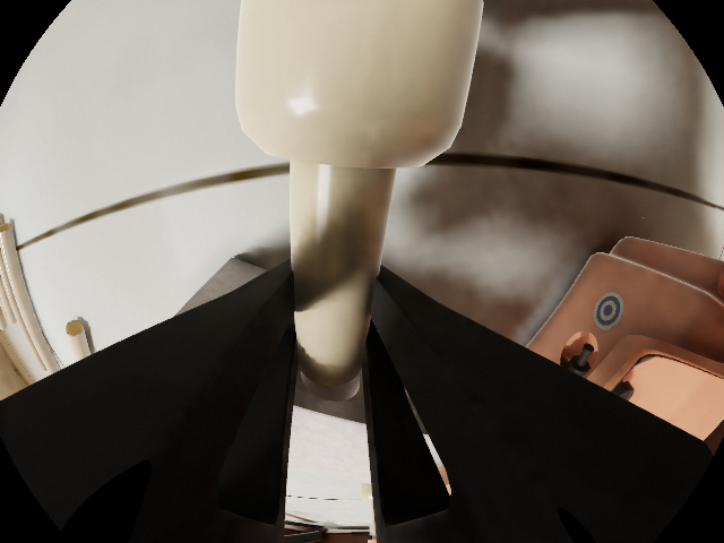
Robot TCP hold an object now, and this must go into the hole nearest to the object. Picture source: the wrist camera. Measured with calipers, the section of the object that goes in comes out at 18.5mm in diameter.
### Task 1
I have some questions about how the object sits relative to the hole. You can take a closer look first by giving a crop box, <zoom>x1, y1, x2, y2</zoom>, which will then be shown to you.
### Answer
<zoom>190, 90, 610, 510</zoom>
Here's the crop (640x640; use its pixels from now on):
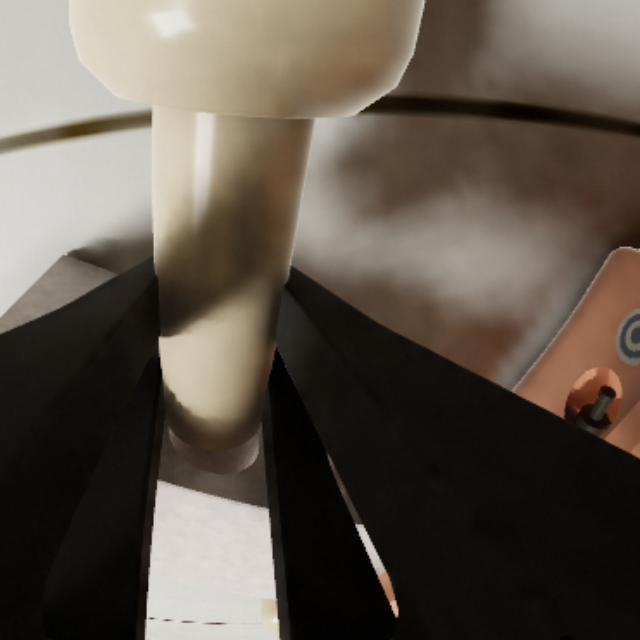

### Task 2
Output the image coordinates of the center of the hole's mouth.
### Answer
(214,435)

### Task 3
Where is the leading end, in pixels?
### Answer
(213,415)

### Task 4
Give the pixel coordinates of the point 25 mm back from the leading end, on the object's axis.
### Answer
(219,299)

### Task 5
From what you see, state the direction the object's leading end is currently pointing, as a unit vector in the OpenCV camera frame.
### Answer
[-0.11, 0.87, 0.49]

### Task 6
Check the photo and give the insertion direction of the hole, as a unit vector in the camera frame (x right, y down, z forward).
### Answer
[-0.34, 0.83, 0.44]

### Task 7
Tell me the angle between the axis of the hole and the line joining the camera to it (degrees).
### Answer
41

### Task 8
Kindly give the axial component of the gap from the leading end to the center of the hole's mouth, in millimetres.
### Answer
11.6

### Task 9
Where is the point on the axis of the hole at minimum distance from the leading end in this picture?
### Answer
(231,399)

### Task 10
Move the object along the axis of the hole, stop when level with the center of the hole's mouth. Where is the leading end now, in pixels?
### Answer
(197,451)

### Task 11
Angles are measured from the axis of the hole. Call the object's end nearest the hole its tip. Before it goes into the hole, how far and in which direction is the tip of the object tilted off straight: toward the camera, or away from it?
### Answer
4° away from the camera

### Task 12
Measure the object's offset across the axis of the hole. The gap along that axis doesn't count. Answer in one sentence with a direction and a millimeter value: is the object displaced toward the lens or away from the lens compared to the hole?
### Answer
It is displaced 5.9 mm toward the lens.

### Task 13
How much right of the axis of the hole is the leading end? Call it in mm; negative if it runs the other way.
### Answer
-1.7

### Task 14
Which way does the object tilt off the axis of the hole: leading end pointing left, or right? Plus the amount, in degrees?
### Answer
14° right

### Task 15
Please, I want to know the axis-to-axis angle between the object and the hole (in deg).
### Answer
14
